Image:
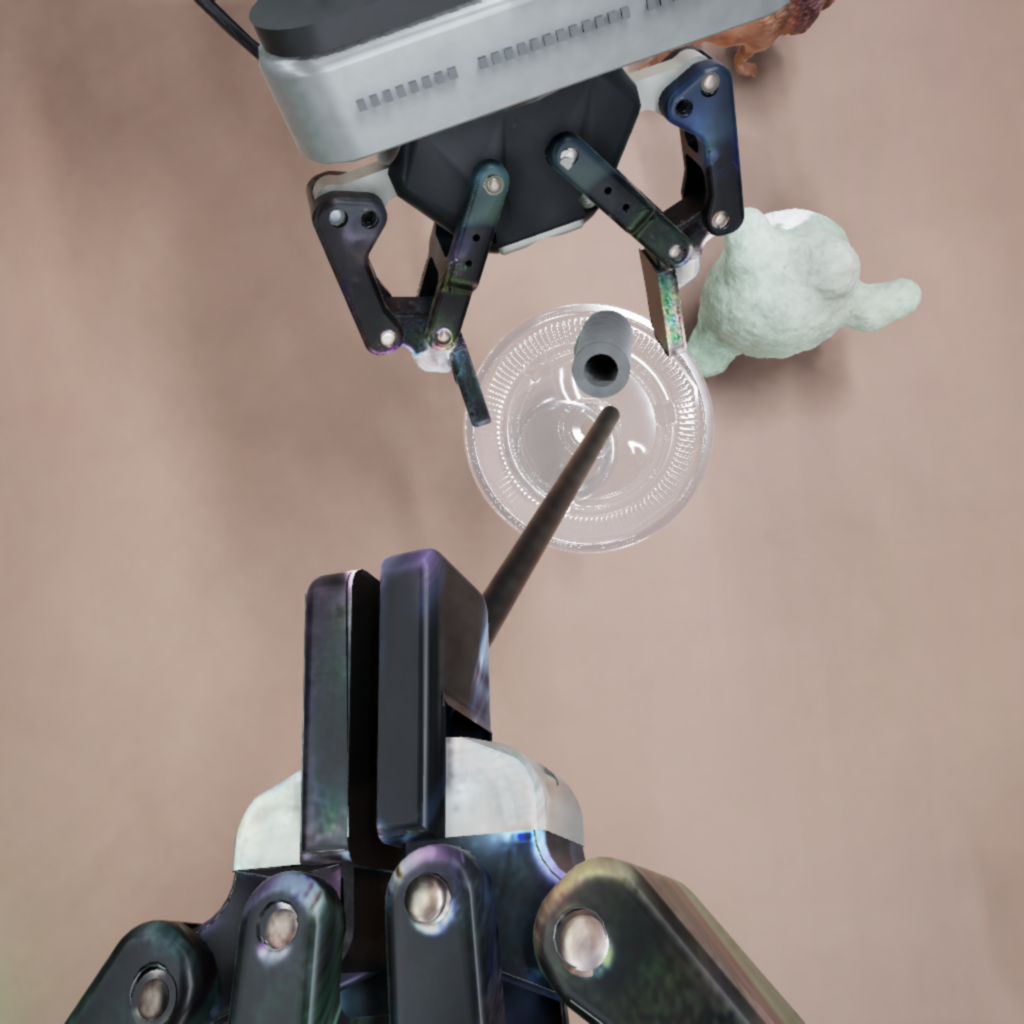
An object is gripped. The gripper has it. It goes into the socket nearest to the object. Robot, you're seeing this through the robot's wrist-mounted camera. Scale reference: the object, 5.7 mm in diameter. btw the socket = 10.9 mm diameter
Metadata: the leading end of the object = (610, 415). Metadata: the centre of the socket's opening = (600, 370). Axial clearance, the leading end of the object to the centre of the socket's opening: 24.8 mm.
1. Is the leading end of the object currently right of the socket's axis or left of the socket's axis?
Right
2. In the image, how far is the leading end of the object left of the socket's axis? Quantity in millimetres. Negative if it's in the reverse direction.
-5
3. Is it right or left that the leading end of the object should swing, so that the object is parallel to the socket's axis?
Left
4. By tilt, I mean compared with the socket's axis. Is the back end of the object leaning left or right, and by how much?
Left, 7°
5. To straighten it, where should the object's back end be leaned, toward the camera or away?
It should be leaned away from the camera.
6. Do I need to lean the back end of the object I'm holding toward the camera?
No.
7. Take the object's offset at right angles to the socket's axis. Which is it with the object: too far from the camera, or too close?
Too far from the camera, 6 mm.
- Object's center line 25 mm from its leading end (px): (596, 437)
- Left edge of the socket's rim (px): (584, 368)
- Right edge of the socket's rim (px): (617, 372)
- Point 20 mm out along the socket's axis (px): (597, 389)
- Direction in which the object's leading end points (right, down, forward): [0.24, -0.34, 0.91]
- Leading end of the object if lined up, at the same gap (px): (596, 394)
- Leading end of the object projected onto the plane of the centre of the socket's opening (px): (613, 389)
